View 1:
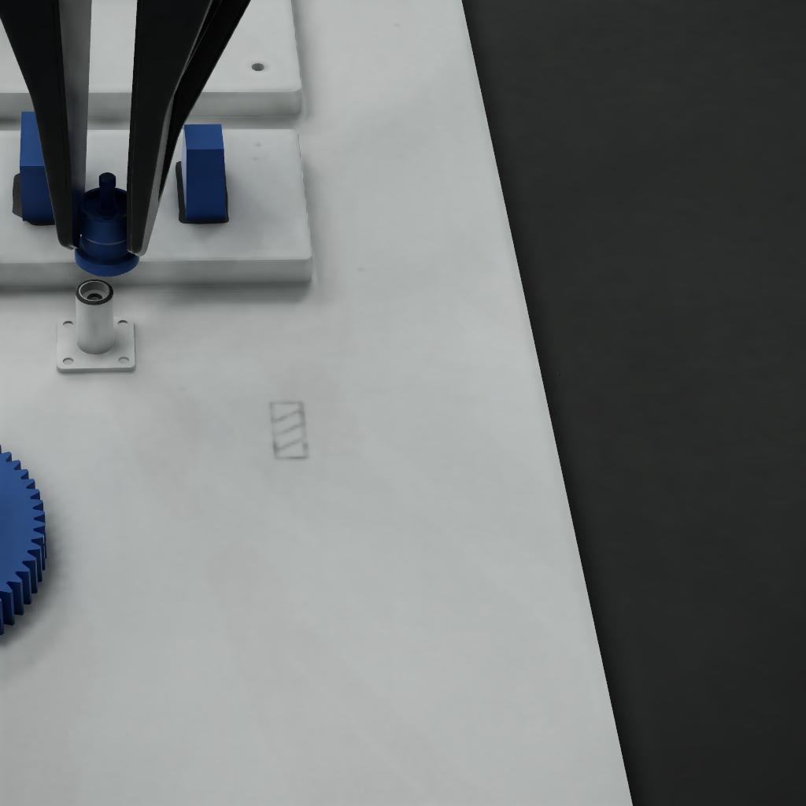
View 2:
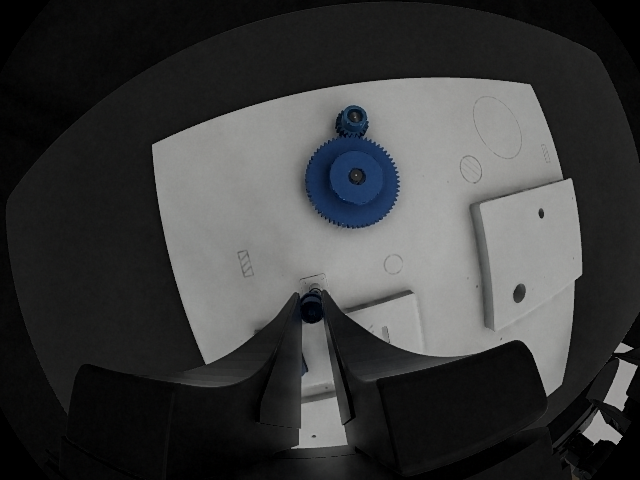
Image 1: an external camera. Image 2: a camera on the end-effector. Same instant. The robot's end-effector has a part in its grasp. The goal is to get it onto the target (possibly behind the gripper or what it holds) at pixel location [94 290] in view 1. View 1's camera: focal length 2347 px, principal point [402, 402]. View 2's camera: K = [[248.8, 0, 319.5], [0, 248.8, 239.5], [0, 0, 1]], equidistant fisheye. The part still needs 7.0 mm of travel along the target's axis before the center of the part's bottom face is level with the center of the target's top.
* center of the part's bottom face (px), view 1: [107, 258]
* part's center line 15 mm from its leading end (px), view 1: [107, 203]
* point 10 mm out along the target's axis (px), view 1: [93, 256]
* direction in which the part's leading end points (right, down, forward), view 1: [-0.08, 0.76, 0.64]
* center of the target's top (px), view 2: [315, 294]
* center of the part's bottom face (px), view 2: [311, 303]
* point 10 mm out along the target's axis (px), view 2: [315, 299]
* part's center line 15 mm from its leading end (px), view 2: [311, 312]
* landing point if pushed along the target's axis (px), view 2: [311, 300]
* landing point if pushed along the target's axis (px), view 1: [107, 282]
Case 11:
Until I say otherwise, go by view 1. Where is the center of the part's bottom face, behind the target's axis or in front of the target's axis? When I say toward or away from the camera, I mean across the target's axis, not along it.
behind
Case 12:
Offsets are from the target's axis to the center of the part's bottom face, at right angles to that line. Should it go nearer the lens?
Yes
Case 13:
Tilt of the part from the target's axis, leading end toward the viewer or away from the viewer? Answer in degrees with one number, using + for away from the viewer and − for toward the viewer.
-3
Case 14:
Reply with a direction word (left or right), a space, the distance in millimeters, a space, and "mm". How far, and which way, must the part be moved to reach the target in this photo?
left 3.0 mm
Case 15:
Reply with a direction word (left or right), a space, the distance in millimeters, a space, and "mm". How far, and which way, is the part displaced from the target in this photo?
right 3.0 mm
